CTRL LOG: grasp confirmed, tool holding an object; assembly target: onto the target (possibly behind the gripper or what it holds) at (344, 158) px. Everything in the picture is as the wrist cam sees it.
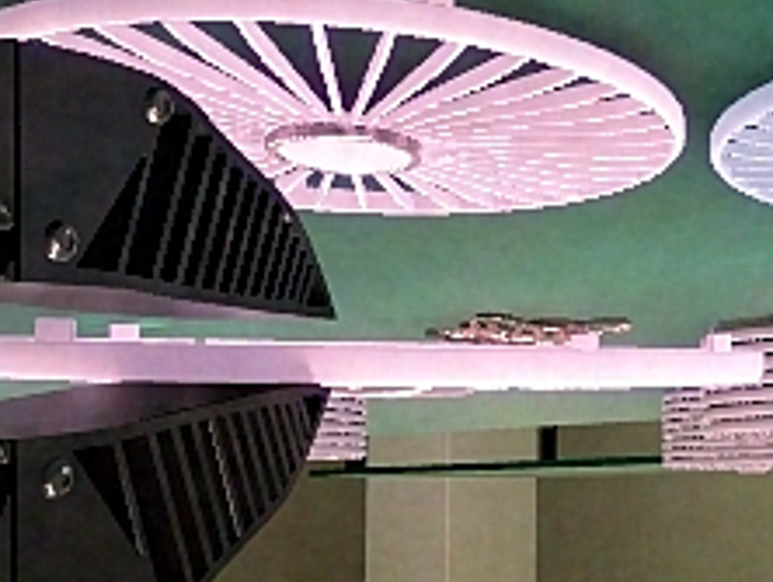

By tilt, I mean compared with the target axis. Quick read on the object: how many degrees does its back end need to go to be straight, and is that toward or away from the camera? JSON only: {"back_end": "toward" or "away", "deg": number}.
{"back_end": "toward", "deg": 7}
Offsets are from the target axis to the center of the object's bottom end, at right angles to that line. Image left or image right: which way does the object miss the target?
Image right
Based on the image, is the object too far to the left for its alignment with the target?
No
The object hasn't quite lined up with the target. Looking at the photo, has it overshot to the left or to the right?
It has overshot to the right.
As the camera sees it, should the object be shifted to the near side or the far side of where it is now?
the far side
